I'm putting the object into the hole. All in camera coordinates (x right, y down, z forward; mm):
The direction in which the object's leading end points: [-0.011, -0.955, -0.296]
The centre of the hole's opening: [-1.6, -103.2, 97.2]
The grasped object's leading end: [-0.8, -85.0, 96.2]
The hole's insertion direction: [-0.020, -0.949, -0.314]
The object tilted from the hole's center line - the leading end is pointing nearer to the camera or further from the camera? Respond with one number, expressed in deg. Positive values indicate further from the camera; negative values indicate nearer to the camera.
+1
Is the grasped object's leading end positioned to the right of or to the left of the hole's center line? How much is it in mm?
0 mm
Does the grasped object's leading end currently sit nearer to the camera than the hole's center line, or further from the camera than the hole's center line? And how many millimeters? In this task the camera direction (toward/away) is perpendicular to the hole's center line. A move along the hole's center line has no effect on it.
Nearer, 7 mm
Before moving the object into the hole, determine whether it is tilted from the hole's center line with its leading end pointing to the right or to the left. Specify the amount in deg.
0°
